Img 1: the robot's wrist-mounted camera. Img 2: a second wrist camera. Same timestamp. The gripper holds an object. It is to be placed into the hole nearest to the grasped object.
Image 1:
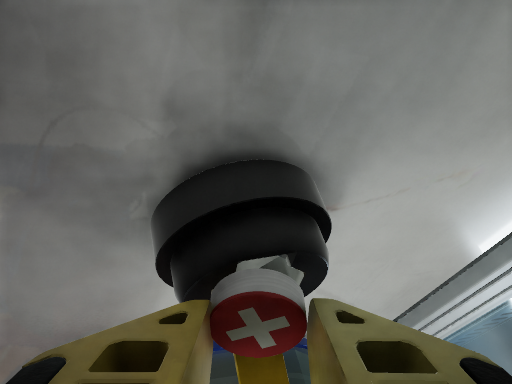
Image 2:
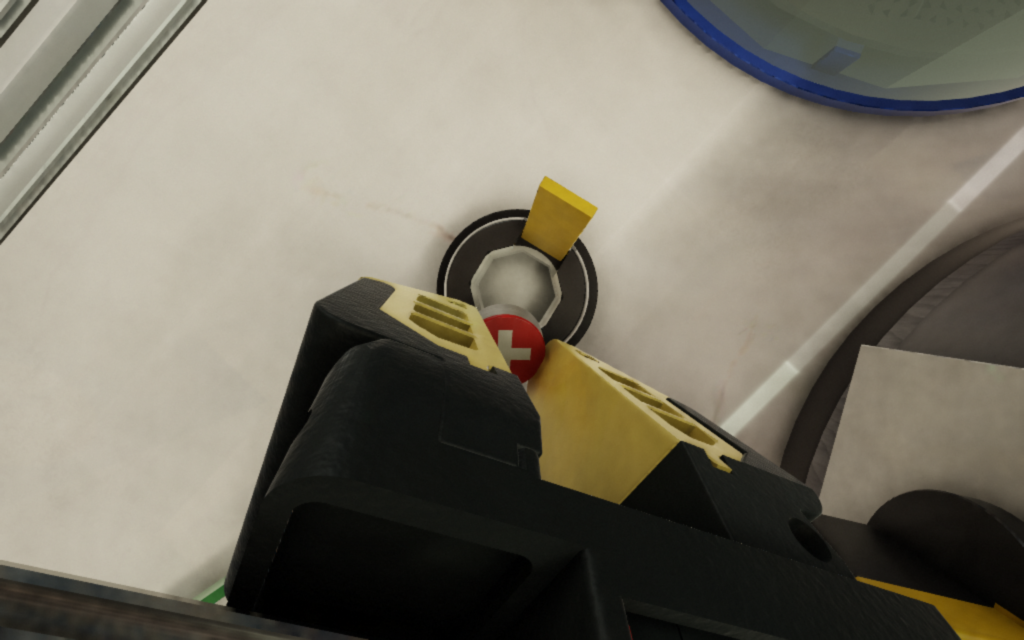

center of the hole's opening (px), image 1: (258, 287)
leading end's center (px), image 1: (257, 300)
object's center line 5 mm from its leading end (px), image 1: (257, 317)
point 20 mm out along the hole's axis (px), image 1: (279, 361)
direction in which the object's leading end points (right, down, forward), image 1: [0.00, -0.57, 0.82]
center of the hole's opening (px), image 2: (512, 295)
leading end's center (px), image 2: (502, 339)
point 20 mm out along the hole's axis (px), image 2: (510, 296)
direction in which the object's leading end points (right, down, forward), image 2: [-0.06, -0.44, 0.90]
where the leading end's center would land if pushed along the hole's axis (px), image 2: (504, 336)
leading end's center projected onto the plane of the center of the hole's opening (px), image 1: (248, 269)
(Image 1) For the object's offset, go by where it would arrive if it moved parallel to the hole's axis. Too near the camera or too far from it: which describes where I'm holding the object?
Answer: Too near the camera.
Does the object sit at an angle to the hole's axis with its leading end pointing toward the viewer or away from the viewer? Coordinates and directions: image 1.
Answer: away
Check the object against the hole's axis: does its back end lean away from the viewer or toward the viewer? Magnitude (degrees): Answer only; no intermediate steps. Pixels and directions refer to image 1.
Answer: toward, 21 deg
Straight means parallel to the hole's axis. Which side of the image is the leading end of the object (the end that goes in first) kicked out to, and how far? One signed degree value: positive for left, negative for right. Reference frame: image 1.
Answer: -12°
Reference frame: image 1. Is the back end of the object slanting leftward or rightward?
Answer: It slants leftward.
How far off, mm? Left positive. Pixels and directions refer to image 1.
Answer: 1.0 mm
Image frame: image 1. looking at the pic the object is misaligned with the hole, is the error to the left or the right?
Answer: to the left
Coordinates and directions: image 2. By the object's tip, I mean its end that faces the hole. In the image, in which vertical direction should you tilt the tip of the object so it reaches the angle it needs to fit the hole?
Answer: Down
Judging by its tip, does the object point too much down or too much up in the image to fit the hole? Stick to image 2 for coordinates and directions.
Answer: up
